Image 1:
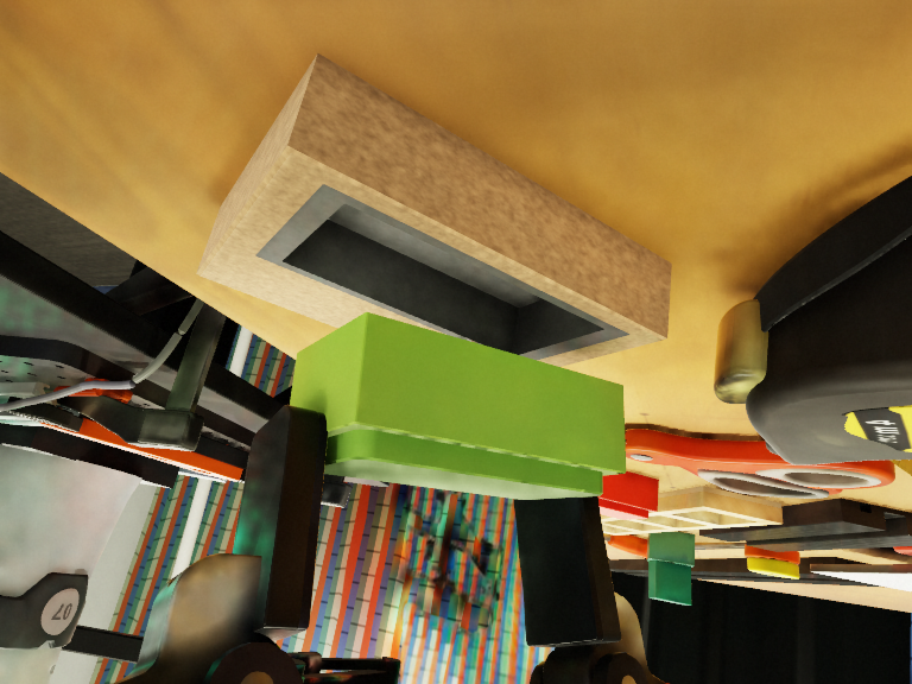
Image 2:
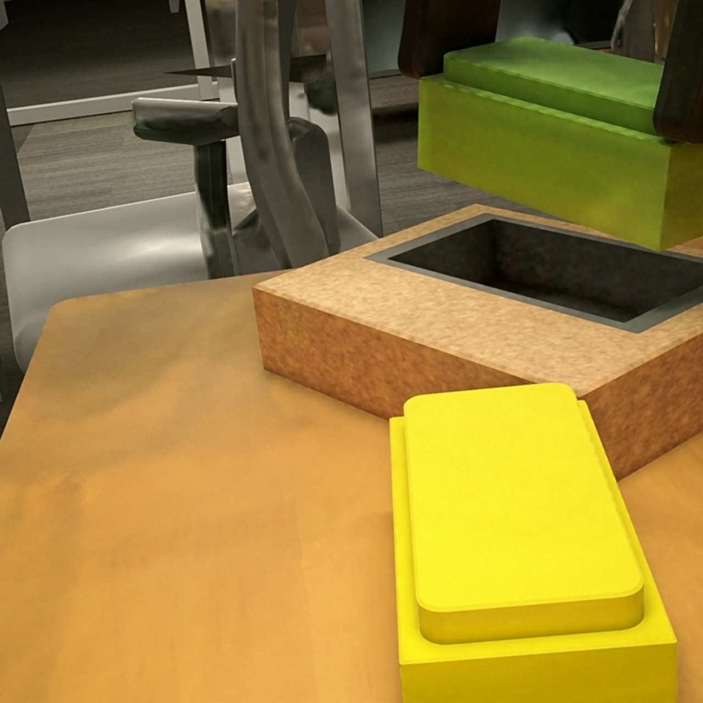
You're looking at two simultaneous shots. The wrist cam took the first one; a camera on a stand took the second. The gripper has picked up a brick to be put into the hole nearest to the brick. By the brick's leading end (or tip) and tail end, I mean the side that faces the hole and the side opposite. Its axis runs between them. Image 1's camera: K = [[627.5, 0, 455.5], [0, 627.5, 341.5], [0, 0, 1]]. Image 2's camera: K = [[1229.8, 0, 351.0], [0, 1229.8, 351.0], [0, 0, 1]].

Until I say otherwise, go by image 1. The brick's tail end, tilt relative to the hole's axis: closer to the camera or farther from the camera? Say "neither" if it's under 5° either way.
neither
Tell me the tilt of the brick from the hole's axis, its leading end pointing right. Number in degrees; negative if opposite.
-6
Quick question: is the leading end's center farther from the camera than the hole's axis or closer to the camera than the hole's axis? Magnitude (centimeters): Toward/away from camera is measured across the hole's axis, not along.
0.0 cm
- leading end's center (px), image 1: [465, 369]
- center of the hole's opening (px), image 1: [445, 295]
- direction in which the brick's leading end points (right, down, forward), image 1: [0.06, -0.94, 0.33]
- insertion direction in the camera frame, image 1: [0.17, -0.92, 0.36]
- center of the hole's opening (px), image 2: [550, 264]
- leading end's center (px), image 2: [581, 189]
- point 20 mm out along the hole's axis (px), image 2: [545, 170]
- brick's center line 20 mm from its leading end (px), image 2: [589, 90]
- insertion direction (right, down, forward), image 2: [0.11, 0.92, 0.39]
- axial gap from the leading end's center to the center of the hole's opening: 1.6 cm
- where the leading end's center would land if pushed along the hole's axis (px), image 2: [584, 264]
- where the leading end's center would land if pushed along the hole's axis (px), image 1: [477, 301]
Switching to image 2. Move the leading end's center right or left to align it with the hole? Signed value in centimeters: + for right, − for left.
-0.7
